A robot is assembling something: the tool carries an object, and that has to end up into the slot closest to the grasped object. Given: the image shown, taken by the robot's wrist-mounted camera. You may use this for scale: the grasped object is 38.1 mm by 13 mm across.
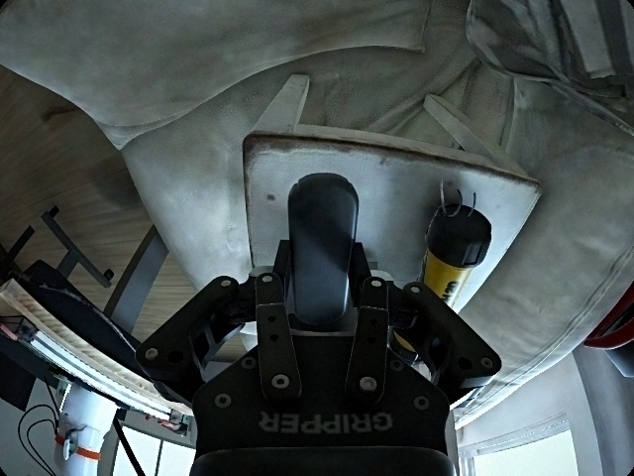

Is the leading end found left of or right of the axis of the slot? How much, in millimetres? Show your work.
Leading end at (319, 319), slot at (309, 322)
Gap along the axis ≈ 4.1 mm
Pushed straight in, it lands at (320, 322)
Its miss has a component of 10.6 px right
Scale that way ≈ 1.3 px/mm
Offset = 10.6 / 1.3 = 8.2 mm
=> 8.2 mm right

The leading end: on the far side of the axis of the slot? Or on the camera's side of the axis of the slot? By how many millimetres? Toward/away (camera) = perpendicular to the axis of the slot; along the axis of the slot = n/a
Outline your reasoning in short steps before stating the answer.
Leading end at (319, 319), slot at (309, 322)
Gap along the axis ≈ 4.1 mm
Pushed straight in, it lands at (320, 322)
Its miss has a component of 1.5 px towards the camera
Scale that way ≈ 1.11 px/mm
Offset = 1.5 / 1.11 = 1.4 mm
=> 1.4 mm to the camera's side

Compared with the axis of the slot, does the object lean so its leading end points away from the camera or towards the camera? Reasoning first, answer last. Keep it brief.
If it were straight, the object would be seen about 31° from end-on
It's seen about 39° from end-on
Its rear end leans 39 - 31 = 8° away from the camera, so its leading end points towards the camera
=> towards

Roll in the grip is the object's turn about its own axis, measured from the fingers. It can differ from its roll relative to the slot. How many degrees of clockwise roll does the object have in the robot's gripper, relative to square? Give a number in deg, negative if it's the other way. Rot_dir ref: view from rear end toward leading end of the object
-7

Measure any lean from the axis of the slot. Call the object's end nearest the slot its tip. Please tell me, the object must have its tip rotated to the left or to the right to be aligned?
To the right.

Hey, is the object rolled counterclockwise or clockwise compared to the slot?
counterclockwise
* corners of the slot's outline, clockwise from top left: (286, 313), (335, 316), (333, 332), (283, 327)
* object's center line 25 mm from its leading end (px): (320, 297)
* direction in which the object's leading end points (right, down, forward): [-0.02, 0.83, 0.56]
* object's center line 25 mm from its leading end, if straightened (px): (317, 301)
